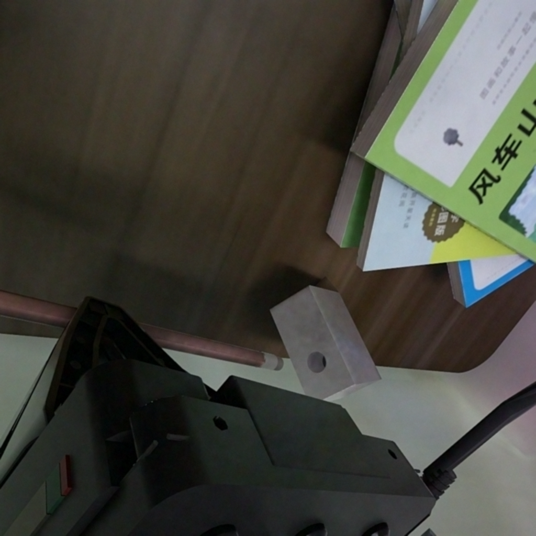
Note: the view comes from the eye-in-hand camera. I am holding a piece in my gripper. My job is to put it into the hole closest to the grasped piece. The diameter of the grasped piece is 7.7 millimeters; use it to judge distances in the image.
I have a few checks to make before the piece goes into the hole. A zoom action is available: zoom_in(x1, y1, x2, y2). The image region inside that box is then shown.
zoom_in(200, 280, 330, 410)
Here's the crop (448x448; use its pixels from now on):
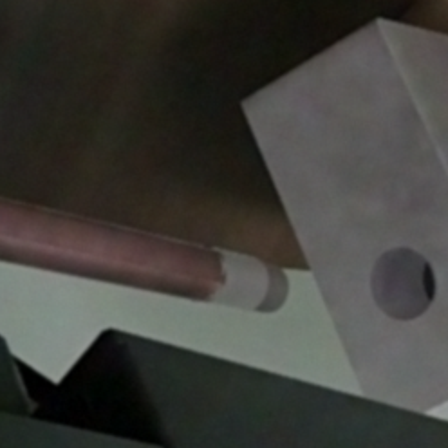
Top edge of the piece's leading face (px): (274, 265)
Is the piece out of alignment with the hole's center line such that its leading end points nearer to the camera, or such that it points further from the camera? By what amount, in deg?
Nearer, 8°
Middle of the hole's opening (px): (402, 283)
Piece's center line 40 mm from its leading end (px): (74, 245)
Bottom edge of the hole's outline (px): (405, 320)
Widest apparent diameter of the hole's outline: 74 px
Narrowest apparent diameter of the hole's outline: 65 px
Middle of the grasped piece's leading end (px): (273, 289)
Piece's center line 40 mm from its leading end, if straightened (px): (107, 302)
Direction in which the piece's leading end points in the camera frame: [0.64, 0.29, 0.71]
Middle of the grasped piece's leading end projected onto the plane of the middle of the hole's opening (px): (372, 282)
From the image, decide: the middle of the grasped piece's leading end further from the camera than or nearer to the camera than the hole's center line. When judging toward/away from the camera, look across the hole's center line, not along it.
Further
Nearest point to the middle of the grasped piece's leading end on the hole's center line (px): (305, 291)
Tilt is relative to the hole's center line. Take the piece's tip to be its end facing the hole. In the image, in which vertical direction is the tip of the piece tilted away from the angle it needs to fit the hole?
Down
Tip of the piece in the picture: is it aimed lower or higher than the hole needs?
lower
